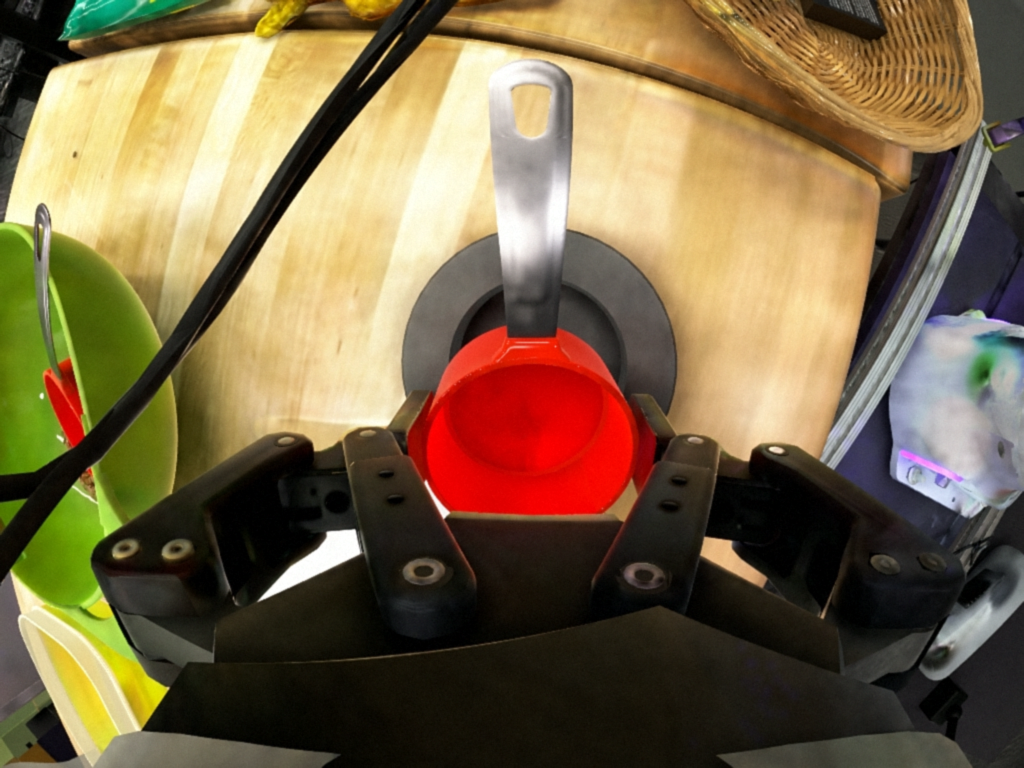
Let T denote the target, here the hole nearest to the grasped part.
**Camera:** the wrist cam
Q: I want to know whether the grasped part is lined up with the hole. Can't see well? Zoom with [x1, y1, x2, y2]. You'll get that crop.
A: [310, 160, 780, 630]
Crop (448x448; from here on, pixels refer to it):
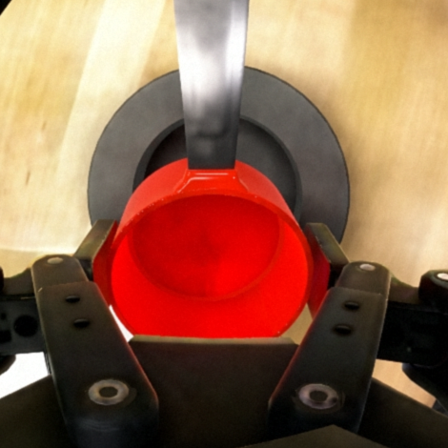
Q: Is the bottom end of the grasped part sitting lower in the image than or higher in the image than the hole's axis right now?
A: lower
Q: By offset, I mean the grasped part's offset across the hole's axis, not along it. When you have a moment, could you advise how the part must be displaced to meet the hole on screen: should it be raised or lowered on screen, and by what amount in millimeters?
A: Raised, 12.1 mm
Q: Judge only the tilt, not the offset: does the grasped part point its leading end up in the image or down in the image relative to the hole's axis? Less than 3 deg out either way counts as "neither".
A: up
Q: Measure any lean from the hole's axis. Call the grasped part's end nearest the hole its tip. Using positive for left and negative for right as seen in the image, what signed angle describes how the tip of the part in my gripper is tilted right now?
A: 7°
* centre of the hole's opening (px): [216, 197]
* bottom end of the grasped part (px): [206, 234]
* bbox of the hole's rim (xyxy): [132, 111, 302, 280]
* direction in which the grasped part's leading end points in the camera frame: [-0.01, -0.43, 0.90]
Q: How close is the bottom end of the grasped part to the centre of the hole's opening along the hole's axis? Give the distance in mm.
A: Hard to tell when looking along the axis: about 0 to 18 mm. A look from the side would help.
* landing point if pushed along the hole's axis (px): [208, 229]
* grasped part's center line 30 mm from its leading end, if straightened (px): [198, 253]
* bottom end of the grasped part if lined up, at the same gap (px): [214, 200]
